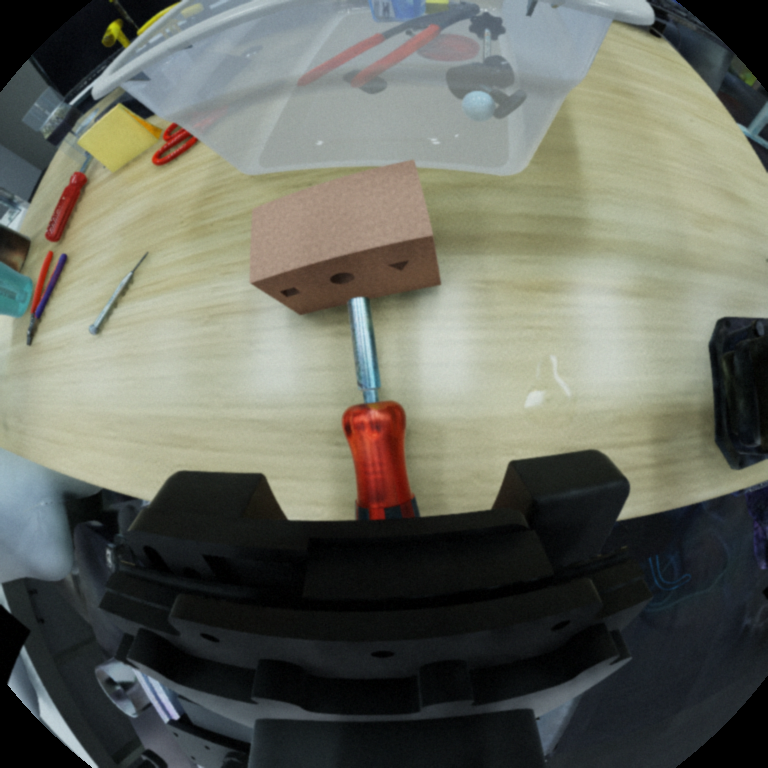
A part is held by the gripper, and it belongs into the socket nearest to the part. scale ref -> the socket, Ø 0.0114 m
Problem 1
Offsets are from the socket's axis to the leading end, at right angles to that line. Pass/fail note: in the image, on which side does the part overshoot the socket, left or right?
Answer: Right
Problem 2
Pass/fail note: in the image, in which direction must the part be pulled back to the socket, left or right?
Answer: Left
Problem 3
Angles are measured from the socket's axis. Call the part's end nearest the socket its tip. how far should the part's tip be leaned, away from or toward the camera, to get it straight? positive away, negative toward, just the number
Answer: +6.0°
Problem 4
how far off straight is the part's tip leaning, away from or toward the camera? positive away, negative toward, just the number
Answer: -6.0°
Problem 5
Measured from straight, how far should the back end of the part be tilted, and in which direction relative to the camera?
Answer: 6.0°, toward the camera
